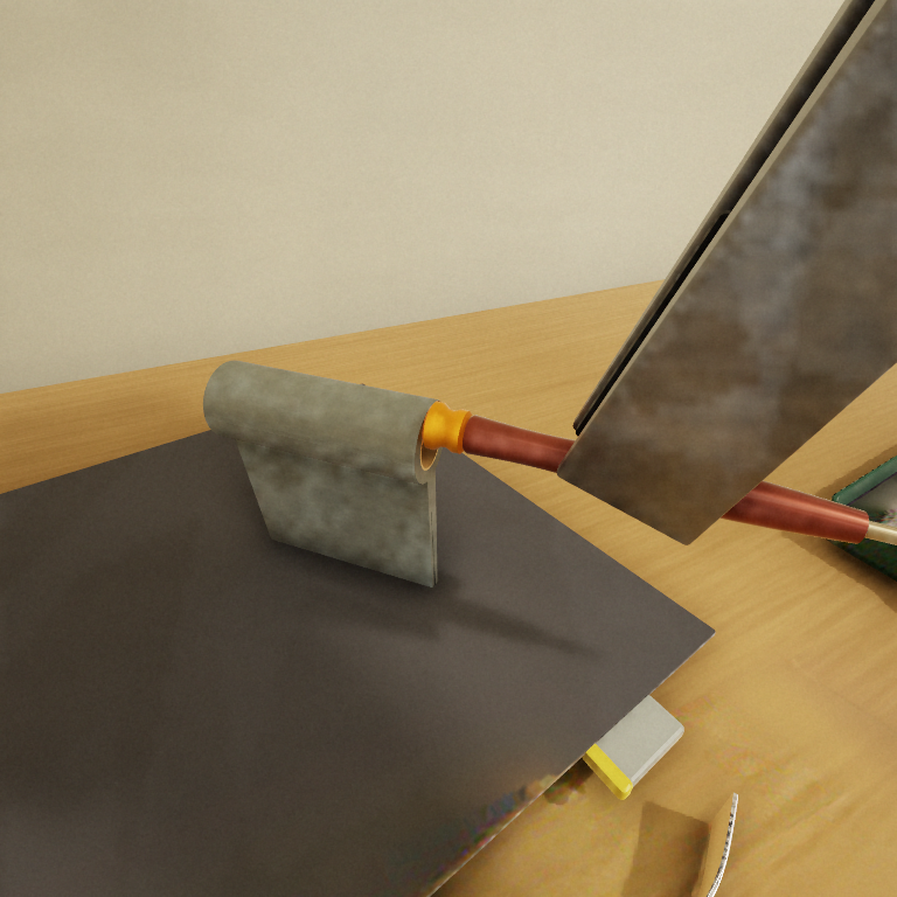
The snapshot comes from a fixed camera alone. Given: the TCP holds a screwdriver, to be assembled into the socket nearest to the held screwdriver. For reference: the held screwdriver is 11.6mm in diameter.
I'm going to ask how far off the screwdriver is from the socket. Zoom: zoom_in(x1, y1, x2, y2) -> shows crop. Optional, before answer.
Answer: zoom_in(410, 280, 650, 520)
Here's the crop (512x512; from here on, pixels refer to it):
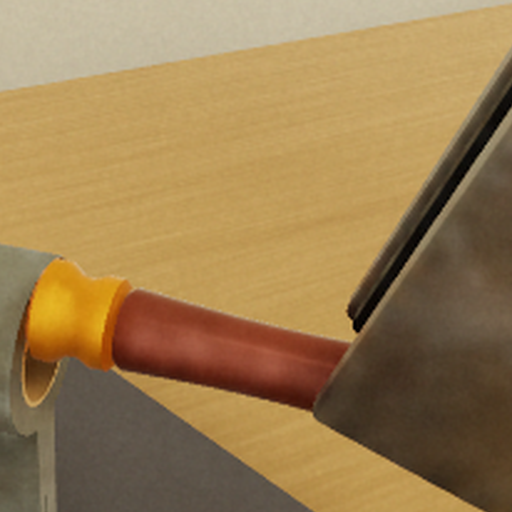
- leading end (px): [43, 307]
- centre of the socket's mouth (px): [45, 347]
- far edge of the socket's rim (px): [61, 349]
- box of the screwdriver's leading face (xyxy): [22, 257, 61, 358]
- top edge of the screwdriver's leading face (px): [55, 257]
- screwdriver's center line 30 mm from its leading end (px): [305, 371]
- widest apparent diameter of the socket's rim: 112 px
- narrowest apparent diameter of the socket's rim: 35 px
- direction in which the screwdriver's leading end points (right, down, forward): [-0.93, -0.23, 0.27]
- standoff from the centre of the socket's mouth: 1 mm
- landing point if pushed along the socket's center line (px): [31, 305]
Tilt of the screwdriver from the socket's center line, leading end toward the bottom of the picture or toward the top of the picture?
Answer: up
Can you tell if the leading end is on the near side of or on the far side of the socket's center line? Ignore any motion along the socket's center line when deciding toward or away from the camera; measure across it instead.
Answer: near side
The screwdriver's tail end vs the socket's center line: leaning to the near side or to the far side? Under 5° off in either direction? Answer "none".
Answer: none
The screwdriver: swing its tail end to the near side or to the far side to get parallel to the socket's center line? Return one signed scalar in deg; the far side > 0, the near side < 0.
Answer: 0
